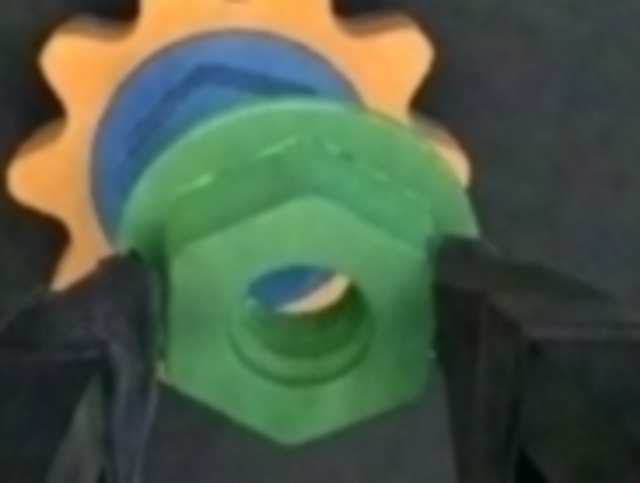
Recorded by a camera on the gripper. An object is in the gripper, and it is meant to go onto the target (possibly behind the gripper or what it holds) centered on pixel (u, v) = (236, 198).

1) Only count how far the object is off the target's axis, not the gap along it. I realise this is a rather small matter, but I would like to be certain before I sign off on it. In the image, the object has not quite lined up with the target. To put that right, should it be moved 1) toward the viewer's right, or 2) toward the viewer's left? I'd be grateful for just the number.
2

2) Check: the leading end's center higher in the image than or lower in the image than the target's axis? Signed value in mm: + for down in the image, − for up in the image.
-0.8

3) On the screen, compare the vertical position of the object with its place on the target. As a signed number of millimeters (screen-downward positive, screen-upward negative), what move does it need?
+0.8 mm

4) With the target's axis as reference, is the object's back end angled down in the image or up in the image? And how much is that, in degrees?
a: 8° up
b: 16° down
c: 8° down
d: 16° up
b

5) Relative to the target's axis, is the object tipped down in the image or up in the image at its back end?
down
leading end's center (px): x=295, y=253
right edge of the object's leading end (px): x=476, y=255
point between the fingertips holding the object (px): x=287, y=269
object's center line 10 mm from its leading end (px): x=299, y=312
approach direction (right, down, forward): [0.03, -0.23, 0.97]
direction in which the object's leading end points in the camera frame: [0.03, -0.49, 0.87]

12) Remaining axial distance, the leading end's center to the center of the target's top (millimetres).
Unclear when looking along the axis: roughly 11 to 30 mm. A look from the side would settle it.
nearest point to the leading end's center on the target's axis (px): x=237, y=260
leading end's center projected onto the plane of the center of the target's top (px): x=287, y=192
